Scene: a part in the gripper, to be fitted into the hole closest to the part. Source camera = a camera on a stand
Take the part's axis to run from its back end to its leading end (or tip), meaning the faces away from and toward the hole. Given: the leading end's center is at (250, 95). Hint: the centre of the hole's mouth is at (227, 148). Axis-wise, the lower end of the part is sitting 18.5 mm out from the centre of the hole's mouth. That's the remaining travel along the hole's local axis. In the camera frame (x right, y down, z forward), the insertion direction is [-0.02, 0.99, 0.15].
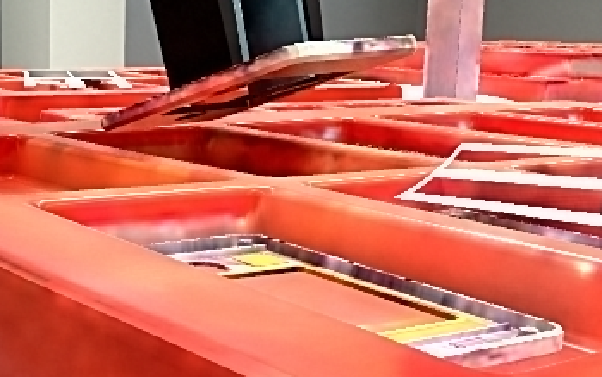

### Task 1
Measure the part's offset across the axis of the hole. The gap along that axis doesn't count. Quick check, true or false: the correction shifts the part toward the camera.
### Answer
False
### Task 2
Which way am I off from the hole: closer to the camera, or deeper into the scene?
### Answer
Closer to the camera.
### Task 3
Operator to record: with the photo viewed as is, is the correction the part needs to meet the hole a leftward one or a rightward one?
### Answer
Leftward
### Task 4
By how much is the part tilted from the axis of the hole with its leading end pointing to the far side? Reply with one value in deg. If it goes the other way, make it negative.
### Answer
-11
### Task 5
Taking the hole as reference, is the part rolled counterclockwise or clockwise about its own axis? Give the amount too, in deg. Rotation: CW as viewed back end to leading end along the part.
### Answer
Counterclockwise, 3°
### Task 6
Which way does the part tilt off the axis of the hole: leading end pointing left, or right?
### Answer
Right
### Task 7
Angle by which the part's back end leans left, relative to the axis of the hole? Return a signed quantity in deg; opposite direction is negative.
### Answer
13
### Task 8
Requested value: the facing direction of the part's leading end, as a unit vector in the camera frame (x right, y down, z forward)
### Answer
[0.19, 0.98, -0.06]
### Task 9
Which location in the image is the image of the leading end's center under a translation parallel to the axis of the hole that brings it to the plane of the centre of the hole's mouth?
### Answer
(248, 157)
